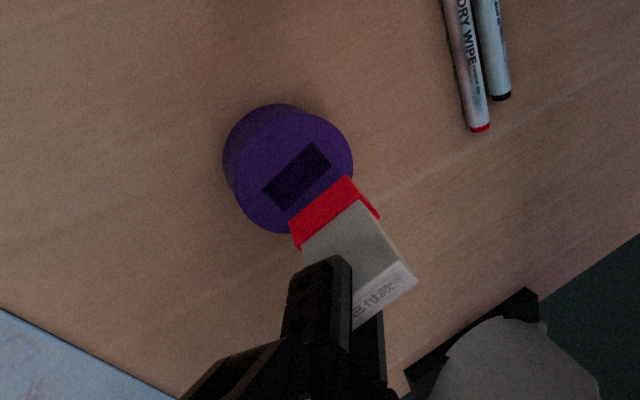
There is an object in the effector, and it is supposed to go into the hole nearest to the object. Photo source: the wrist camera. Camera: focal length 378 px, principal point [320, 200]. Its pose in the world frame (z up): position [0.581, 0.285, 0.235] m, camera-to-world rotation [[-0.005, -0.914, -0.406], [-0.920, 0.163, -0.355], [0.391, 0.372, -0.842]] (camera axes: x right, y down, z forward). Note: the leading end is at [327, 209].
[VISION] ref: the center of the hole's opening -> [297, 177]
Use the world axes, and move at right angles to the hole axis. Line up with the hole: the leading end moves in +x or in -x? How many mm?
3 mm +x

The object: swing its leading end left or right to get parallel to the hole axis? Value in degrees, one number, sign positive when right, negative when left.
-10

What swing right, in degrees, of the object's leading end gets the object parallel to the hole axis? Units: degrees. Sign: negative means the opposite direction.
-10

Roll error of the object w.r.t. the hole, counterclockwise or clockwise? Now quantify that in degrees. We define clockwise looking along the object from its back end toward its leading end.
1° counterclockwise

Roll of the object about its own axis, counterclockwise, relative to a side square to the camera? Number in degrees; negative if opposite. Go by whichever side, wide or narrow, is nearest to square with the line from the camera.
16

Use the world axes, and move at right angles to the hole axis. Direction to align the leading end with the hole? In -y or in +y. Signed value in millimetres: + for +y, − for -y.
1

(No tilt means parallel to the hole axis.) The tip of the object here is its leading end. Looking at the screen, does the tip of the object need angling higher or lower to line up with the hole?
Lower

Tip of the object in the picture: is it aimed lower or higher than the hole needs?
higher

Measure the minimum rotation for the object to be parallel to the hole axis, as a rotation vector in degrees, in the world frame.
[10, 5, 0]

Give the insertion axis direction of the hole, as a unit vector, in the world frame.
[0.00, 0.00, -1.00]

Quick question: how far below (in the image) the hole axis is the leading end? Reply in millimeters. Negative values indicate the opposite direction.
3

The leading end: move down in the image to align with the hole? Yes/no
no

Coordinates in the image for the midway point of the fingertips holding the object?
[338, 296]

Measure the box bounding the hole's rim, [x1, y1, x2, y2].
[260, 141, 332, 212]

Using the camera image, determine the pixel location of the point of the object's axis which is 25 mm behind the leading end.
[340, 236]

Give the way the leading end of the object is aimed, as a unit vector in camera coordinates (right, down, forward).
[-0.22, -0.47, 0.85]

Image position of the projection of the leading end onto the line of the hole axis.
[324, 203]

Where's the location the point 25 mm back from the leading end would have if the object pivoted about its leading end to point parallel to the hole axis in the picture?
[349, 231]

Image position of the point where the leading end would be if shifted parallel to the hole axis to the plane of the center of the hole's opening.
[299, 182]

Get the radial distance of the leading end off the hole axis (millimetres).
4
